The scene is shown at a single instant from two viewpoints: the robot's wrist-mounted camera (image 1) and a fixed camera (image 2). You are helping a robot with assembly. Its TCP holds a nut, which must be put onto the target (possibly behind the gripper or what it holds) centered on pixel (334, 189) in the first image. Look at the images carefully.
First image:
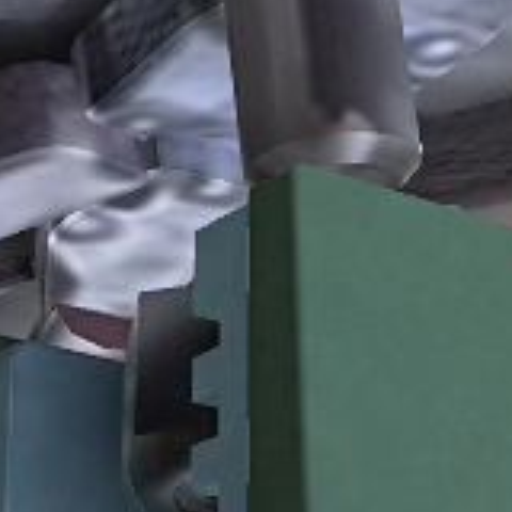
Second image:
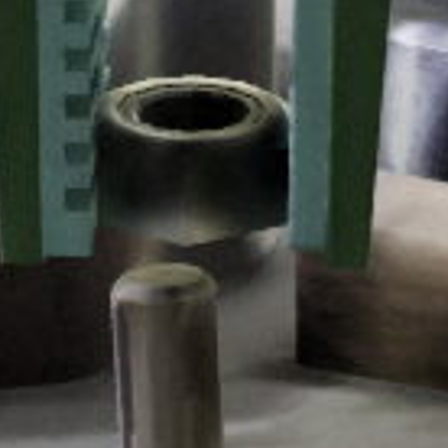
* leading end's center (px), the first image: (300, 334)
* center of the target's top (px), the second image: (163, 275)
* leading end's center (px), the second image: (190, 201)
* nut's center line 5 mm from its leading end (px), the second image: (190, 146)
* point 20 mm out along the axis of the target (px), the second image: (151, 50)
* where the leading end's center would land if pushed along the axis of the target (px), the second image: (194, 278)
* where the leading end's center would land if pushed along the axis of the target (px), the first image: (284, 205)

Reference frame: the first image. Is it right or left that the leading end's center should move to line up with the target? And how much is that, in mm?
2.6 mm right

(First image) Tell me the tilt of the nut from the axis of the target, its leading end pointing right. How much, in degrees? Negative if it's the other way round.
+6.9

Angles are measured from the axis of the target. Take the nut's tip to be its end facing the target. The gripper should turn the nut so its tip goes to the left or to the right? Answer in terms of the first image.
So the tip goes to the left.

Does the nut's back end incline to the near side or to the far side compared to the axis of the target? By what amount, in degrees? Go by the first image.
1.8° to the near side

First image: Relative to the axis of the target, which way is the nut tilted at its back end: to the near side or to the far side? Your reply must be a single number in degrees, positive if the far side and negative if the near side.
-1.8

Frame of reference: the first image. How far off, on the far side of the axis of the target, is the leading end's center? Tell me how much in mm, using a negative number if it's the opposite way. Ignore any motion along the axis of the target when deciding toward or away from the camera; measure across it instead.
+1.4

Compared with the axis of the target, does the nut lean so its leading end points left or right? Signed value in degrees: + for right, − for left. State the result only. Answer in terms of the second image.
-2.7

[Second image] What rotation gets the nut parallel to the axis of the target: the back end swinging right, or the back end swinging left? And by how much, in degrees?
2.7° left
